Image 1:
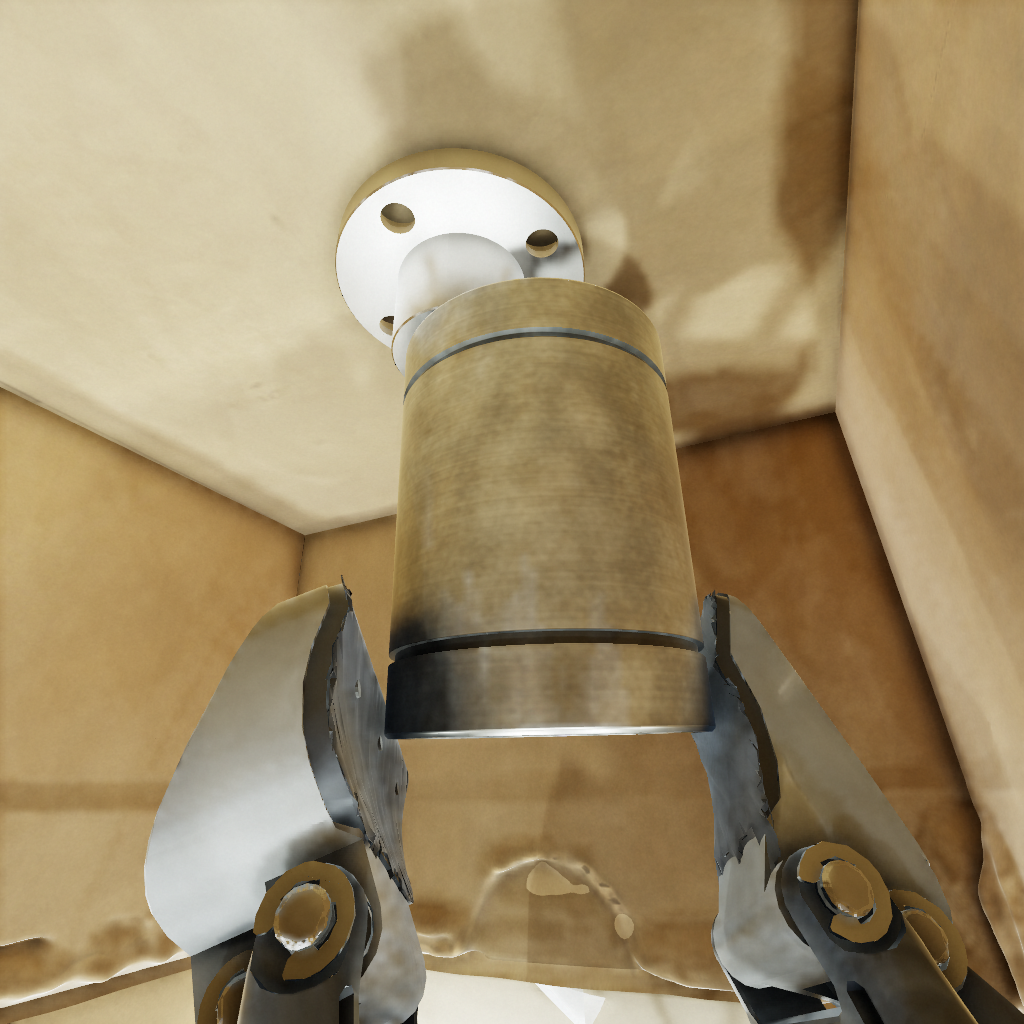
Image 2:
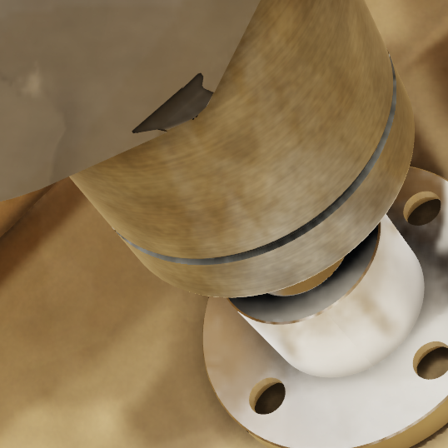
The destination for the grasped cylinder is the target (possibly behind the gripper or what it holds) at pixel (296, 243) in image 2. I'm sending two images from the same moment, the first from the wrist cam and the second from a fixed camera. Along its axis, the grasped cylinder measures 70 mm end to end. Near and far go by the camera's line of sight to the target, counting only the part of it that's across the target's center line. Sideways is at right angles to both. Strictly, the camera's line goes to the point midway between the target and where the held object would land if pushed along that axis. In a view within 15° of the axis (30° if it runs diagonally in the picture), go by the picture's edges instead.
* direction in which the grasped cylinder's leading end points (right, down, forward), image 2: [0.35, 0.48, 0.80]
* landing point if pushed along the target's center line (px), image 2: [273, 174]
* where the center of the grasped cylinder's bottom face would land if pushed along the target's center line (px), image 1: [531, 354]
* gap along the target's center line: 3.9 mm
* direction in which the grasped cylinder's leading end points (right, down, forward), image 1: [-0.02, -0.93, 0.37]
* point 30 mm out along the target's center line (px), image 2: [209, 140]
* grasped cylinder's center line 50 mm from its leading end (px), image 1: [542, 610]
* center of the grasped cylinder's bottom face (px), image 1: [532, 369]
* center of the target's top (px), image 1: [460, 357]

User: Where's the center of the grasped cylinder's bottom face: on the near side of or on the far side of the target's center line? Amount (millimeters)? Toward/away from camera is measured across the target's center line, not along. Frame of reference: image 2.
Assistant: far side, 14.5 mm

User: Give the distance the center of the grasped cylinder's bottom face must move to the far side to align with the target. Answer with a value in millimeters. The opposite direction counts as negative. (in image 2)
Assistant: -14.5
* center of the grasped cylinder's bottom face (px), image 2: [263, 162]
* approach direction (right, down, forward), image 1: [-0.02, -0.90, 0.44]
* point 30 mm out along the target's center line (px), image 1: [456, 483]
